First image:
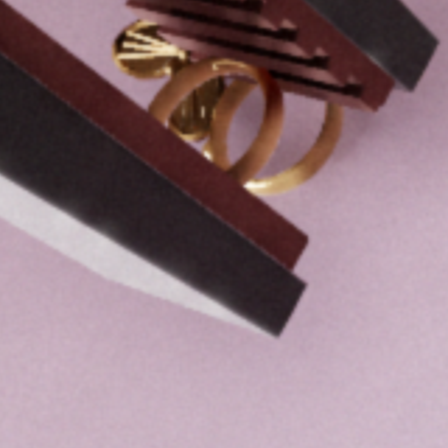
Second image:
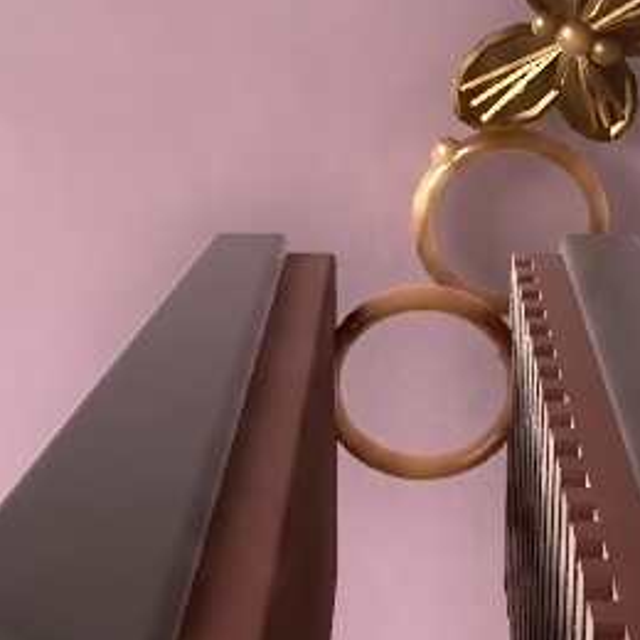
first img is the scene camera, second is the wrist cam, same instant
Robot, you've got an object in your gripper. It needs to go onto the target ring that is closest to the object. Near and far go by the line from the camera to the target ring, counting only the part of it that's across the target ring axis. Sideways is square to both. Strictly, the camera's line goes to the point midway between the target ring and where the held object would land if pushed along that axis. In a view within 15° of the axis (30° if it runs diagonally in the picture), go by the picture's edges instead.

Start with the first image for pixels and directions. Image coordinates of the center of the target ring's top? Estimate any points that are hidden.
(265, 122)
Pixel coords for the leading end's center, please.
(219, 130)
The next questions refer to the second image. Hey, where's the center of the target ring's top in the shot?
(504, 227)
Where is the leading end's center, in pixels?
(428, 374)
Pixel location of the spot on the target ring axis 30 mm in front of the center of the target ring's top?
(492, 455)
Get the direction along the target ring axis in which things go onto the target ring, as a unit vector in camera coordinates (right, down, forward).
[0.08, -0.54, 0.84]
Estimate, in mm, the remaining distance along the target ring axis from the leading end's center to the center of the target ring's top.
11 mm
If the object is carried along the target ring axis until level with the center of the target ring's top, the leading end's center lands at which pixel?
(437, 297)
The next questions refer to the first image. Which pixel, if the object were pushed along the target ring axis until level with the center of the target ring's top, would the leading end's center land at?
(287, 183)
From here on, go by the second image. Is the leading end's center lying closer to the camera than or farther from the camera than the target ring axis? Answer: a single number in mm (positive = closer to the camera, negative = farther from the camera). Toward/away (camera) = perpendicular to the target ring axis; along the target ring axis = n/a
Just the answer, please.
-5
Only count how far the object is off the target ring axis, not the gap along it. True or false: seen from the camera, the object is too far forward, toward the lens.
False
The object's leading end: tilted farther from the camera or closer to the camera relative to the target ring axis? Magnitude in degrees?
1 deg farther
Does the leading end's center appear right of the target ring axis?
no
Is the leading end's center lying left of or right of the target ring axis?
left
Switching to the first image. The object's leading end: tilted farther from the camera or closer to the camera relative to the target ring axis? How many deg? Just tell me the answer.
2 deg closer
